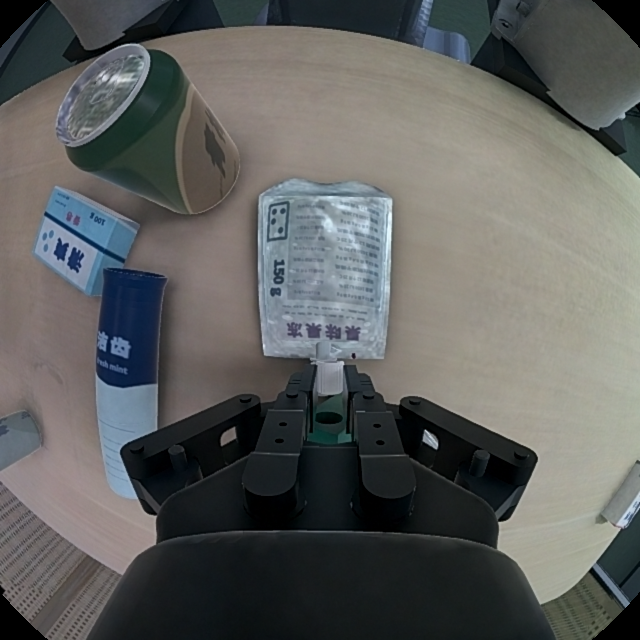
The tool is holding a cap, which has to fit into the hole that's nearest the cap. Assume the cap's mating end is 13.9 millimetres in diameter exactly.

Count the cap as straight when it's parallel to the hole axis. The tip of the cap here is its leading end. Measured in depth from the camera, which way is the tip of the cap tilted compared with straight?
Toward the camera
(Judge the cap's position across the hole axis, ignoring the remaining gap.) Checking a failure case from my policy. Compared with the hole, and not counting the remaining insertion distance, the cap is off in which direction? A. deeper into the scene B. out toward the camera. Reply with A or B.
A
